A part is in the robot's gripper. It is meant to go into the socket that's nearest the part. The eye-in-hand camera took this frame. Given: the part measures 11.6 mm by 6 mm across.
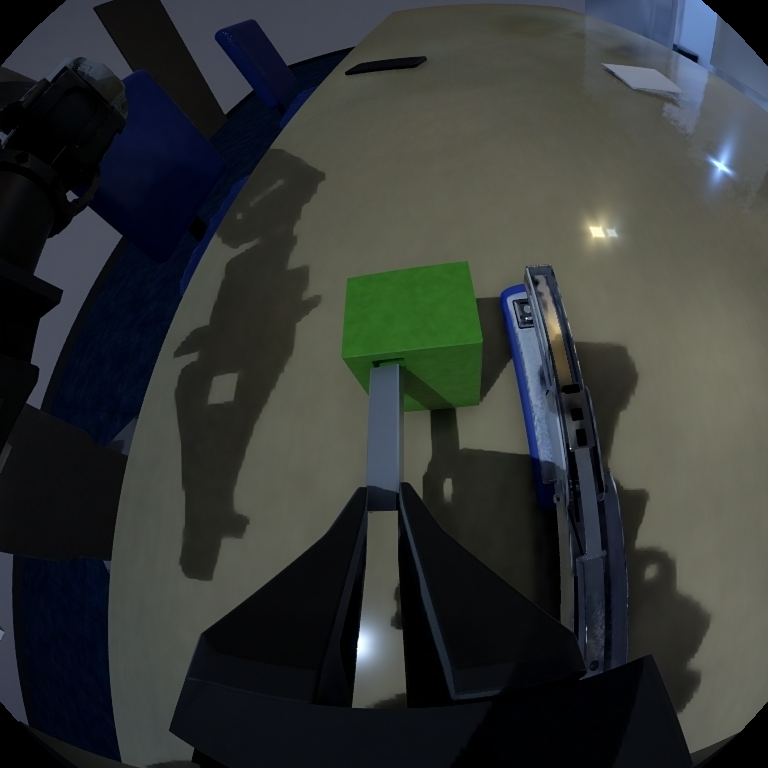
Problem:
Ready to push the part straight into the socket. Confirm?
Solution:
No. Tilt the part's back end 3 degrees away from the camera, pivoting on its leading end. Roll it 8 degrees clockwise, as seen from its back end. Move the part 1 mm right and 3 mm towards the camera. Then slide it straight in.
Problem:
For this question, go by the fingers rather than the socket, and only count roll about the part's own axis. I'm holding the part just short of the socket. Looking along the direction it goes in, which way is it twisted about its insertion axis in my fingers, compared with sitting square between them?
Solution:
Counterclockwise
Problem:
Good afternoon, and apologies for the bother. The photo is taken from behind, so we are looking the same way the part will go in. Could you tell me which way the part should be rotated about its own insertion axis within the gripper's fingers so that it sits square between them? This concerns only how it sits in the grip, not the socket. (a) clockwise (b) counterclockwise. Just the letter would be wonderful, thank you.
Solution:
a
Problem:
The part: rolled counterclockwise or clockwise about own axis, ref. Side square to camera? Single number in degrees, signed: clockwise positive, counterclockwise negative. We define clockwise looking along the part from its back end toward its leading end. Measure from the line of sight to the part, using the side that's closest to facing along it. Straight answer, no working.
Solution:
-21
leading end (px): [386, 370]
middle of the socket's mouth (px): [389, 363]
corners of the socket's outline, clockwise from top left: [371, 361], [403, 357], [407, 365], [375, 369]
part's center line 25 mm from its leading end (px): [385, 431]
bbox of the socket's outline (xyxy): [371, 357, 407, 369]
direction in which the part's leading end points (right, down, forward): [0.02, -0.88, 0.47]
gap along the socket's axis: 1 mm
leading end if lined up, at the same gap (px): [389, 366]
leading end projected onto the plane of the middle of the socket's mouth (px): [386, 367]
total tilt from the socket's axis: 4 degrees
